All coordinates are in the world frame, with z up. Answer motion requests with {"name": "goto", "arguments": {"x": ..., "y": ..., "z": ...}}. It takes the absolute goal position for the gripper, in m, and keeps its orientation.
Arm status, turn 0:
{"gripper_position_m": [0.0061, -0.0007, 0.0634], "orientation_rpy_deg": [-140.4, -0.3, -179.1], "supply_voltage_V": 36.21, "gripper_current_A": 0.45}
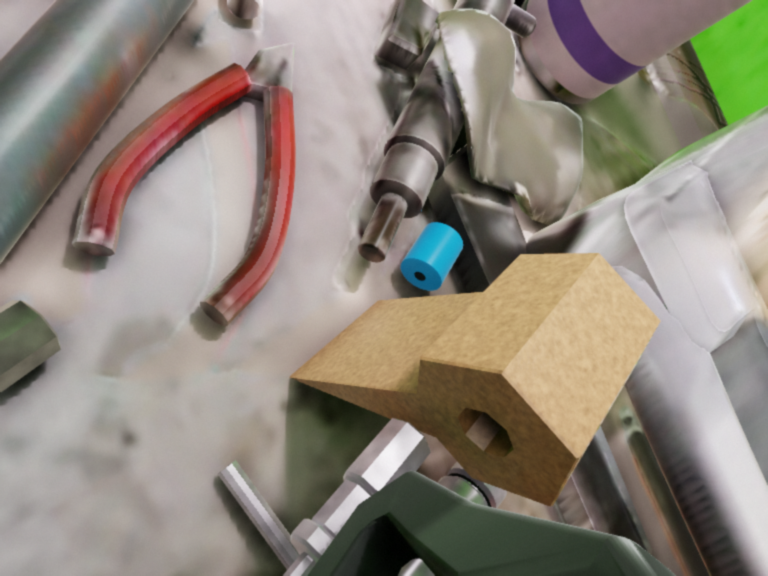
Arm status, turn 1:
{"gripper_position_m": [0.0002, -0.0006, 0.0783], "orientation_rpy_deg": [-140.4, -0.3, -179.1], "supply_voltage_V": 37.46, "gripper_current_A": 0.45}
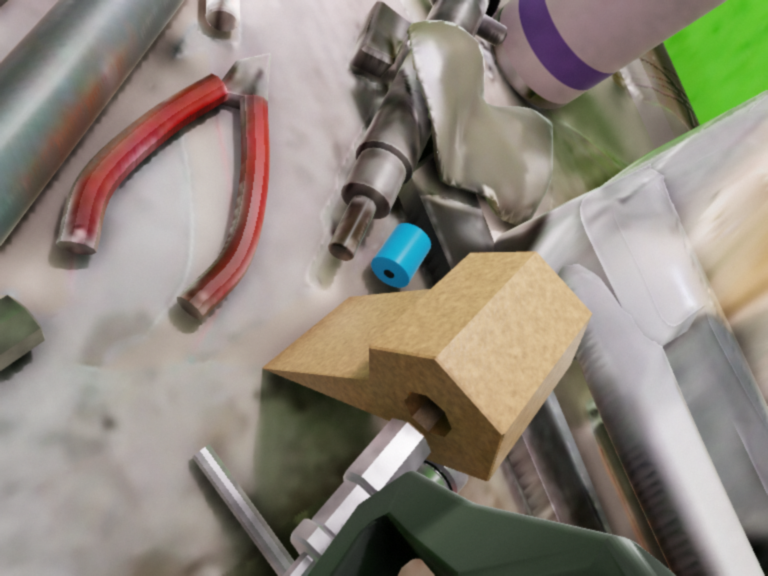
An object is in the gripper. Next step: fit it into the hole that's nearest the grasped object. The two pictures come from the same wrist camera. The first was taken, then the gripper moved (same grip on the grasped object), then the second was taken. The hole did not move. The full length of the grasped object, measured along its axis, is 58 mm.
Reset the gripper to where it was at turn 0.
{"name": "goto", "arguments": {"x": 0.0061, "y": -0.0007, "z": 0.0634}}
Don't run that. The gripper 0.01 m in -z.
{"name": "goto", "arguments": {"x": 0.0002, "y": -0.0006, "z": 0.0683}}
